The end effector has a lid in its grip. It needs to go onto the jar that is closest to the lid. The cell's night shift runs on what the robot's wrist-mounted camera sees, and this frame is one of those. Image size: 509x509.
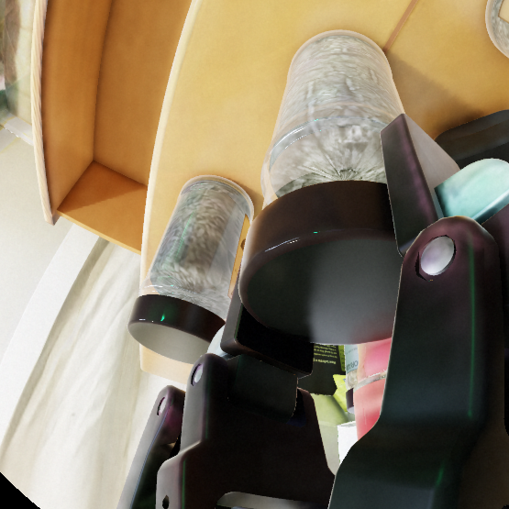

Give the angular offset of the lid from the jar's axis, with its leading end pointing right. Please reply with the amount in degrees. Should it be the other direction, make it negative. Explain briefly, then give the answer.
Leading end at [346, 255]
10 mm back along its center line: [349, 292]
If it were straight, that would be at [348, 292]
The difference has a component of 0.8 px right
At about 4.91 px/mm, that's 0.8 / 4.91 = 0.2 mm
Its tail end leans asin(0.2 / 10) = 1° that way, so its leading end points left
Final answer: -1
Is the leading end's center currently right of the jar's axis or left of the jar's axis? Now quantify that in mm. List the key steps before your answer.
Leading end at [346, 255], jar at [344, 192]
Gap along the axis ≈ 18.9 mm
Pushed straight on, it lands at [343, 198]
Its miss has a component of 1.4 px left
Scale that way ≈ 3.84 px/mm
Offset = 1.4 / 3.84 = 0.4 mm
Final answer: Left, 0.4 mm
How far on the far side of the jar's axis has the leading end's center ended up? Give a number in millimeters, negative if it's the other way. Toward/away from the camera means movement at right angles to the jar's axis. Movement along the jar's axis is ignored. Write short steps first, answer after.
Leading end at [346, 255], jar at [344, 192]
Gap along the axis ≈ 18.9 mm
Pushed straight on, it lands at [343, 198]
Its miss has a component of 5.8 px farther from the camera
Scale that way ≈ 2.79 px/mm
Offset = 5.8 / 2.79 = 2.1 mm
Final answer: 2.1
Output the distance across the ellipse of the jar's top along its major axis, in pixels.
167 px
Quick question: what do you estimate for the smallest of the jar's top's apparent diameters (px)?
125 px
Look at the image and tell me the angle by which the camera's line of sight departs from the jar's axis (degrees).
42°
